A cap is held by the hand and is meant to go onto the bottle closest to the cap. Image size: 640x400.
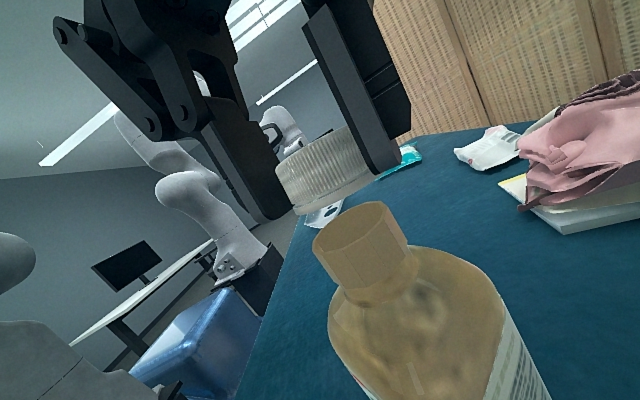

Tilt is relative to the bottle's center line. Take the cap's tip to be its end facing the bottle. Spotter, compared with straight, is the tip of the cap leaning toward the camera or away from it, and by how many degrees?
Toward the camera, 4.6°
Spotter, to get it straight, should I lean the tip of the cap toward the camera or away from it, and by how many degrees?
Away from the camera, 4.6°
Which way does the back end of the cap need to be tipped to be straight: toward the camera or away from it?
The back end needs to be tipped toward the camera.
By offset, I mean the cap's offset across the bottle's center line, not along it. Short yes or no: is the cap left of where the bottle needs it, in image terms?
No
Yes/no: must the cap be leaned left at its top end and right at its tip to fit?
yes
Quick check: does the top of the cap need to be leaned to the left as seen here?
Yes.
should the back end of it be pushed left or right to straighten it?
left
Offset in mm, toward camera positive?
-3.8 mm
